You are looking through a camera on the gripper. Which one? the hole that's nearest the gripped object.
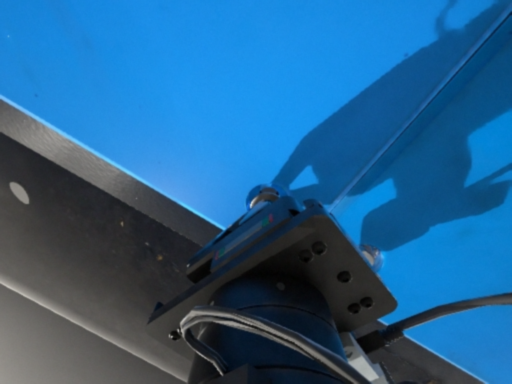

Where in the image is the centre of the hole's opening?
(267,204)

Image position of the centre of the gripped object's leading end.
(267,206)

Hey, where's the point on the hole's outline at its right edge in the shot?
(289,207)

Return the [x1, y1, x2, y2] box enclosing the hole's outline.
[246, 183, 289, 223]

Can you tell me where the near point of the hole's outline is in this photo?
(270,183)

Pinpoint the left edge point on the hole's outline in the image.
(246,201)

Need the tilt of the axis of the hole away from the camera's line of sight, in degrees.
26 degrees

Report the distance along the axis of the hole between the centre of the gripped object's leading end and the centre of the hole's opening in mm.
6 mm

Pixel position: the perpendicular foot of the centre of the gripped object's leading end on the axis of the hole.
(267,207)

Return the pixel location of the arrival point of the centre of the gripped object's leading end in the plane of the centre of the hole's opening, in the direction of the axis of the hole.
(268,203)

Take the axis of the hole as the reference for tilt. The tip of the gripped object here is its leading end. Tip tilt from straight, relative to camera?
7° toward the camera.

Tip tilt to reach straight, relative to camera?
7° away from the camera.
